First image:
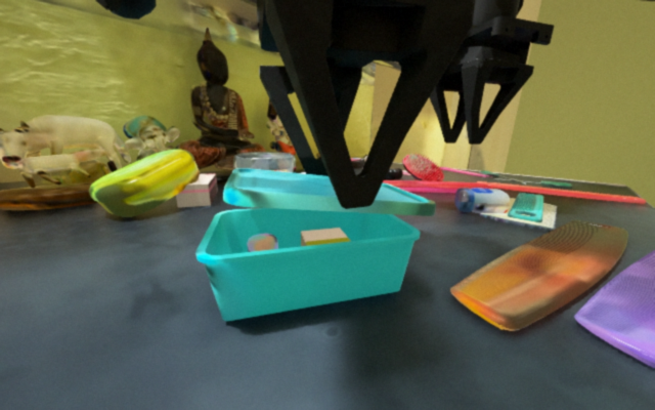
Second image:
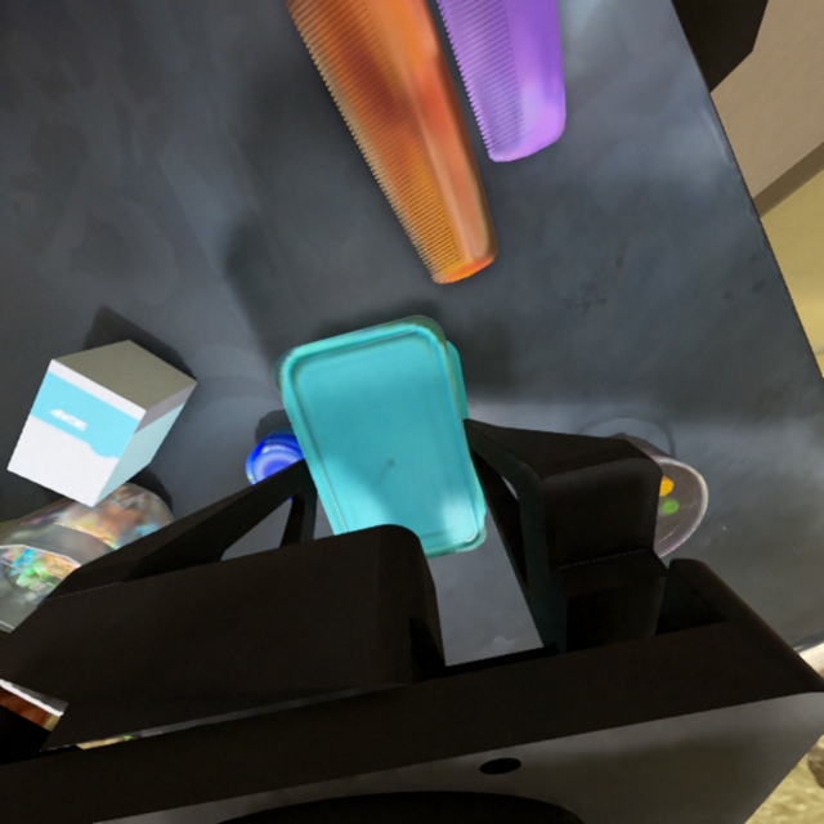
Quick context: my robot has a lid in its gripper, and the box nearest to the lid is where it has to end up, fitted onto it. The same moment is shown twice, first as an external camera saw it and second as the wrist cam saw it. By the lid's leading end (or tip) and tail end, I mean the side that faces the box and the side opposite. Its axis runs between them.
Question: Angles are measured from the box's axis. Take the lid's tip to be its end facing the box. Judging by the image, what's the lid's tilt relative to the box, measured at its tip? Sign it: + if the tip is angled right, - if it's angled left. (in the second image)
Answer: 1.8°
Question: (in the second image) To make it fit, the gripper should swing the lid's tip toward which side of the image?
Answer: Left
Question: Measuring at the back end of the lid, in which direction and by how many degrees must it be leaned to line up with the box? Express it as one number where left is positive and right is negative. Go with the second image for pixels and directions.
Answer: -1.8°
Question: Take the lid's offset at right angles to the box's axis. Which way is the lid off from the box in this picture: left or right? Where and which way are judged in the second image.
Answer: left
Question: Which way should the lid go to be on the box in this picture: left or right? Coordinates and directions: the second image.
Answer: right
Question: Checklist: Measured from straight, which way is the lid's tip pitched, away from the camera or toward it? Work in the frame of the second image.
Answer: The tip is pitched 7.0° away from the camera.
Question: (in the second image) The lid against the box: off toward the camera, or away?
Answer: toward the camera
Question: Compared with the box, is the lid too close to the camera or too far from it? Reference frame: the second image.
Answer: Too close
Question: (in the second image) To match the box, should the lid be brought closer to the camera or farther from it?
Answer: Farther
